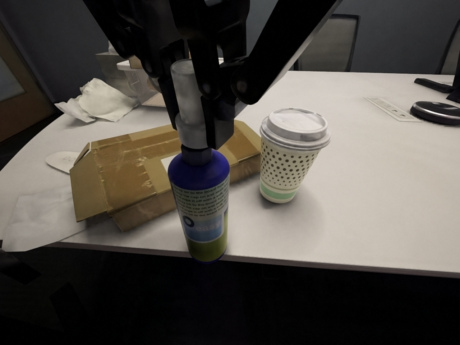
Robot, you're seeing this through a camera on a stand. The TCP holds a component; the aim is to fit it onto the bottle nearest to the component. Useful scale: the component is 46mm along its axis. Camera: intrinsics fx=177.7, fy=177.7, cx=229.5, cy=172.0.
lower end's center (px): (199, 134)
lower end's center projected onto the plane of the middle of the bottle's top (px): (200, 144)
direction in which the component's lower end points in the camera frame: [-0.01, 0.61, 0.79]
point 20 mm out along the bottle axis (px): (193, 118)
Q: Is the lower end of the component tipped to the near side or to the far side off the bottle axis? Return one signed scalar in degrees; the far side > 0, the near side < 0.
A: 11.2
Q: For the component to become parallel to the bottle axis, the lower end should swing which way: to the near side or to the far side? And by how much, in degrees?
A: 11.2° to the near side
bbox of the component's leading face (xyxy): [179, 122, 219, 149]
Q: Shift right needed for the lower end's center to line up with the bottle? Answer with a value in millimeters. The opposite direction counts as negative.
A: -2.9
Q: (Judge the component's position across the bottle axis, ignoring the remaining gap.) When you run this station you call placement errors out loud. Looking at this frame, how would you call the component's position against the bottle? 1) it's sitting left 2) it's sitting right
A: 2
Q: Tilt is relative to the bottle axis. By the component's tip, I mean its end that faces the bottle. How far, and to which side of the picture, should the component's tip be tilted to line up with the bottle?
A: 2.8° to the left
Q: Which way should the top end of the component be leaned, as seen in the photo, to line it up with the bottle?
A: Right
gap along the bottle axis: 7.6 mm
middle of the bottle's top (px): (196, 143)
